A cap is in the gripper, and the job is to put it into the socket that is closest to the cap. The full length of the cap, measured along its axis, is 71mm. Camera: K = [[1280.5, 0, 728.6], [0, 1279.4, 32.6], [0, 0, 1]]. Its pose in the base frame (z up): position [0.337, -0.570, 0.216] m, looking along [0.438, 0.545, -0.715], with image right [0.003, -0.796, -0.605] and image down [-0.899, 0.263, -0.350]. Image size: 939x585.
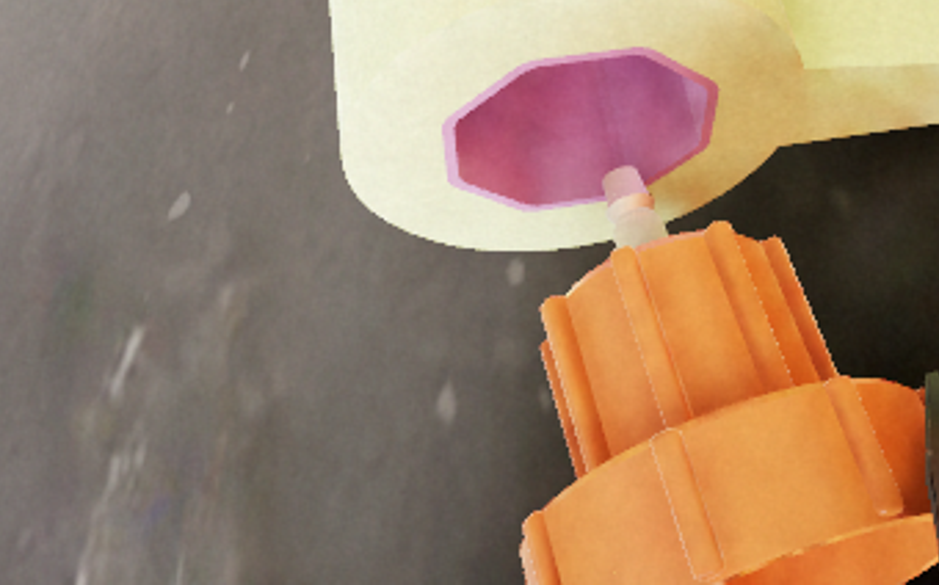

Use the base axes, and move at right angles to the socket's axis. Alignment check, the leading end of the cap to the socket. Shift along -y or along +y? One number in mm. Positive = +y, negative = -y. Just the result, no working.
-0.8
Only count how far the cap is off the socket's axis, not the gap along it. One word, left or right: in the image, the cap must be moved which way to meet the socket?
left
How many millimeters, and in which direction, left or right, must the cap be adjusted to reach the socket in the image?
4.5 mm, left
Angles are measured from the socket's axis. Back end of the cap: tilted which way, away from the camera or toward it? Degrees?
Away from the camera, 1.9°
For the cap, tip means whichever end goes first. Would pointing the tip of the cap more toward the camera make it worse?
Yes
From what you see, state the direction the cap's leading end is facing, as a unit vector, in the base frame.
[0.93, 0.36, 0.09]
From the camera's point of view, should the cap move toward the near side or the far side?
Toward the near side.
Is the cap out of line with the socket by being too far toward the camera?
No
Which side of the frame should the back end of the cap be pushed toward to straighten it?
Left
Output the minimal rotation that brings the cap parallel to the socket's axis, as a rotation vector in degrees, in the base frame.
[-2, 5, -4]
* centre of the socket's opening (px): (582, 135)
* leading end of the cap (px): (619, 176)
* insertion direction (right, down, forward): [-0.24, -0.78, 0.58]
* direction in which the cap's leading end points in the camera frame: [-0.34, -0.77, 0.54]
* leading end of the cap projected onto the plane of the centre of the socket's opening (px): (614, 152)
